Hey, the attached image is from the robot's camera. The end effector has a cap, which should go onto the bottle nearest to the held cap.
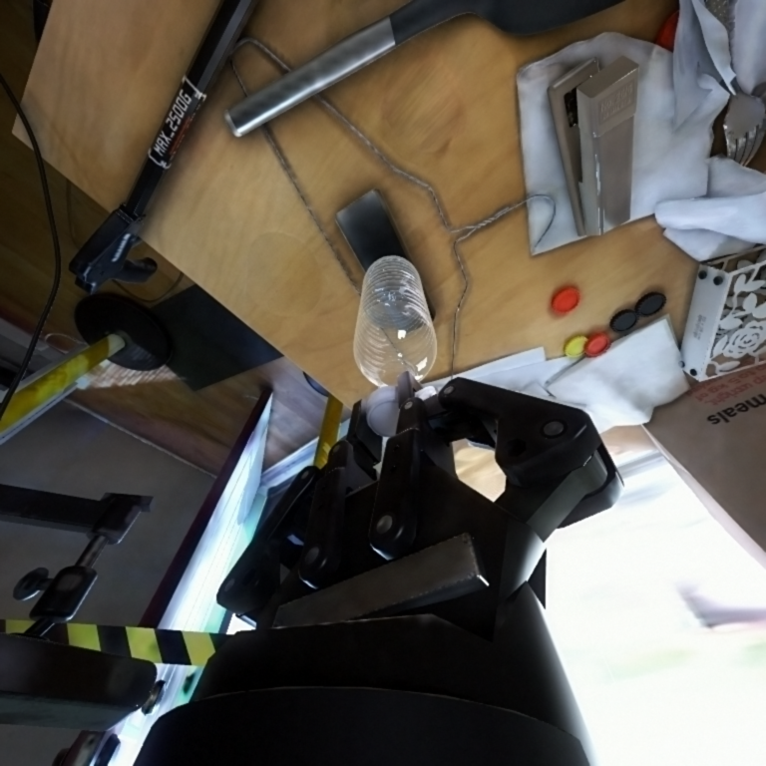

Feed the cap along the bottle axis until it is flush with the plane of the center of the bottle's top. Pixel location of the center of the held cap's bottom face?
[390, 377]

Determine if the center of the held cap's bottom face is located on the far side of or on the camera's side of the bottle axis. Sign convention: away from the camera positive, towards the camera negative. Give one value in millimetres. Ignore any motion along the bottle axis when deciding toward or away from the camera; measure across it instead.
-0.7

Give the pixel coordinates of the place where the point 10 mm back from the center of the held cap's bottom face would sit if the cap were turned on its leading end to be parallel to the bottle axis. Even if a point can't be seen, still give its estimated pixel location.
[390, 419]

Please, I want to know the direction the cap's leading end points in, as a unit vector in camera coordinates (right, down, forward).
[-0.01, -0.50, 0.86]

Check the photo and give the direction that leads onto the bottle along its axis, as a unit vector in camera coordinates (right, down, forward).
[0.01, -0.61, 0.80]

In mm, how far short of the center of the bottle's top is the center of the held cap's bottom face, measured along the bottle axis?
28.3 mm

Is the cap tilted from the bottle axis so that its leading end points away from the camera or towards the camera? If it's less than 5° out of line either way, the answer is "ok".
away

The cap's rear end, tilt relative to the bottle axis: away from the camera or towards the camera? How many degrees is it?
towards, 7°

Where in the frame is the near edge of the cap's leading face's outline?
[389, 385]

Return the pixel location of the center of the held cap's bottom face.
[390, 406]

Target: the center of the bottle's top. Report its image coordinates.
[396, 378]

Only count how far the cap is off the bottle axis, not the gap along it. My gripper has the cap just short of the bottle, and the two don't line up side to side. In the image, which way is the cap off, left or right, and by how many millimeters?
Left, 4.2 mm

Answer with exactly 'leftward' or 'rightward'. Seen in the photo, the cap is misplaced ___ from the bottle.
leftward
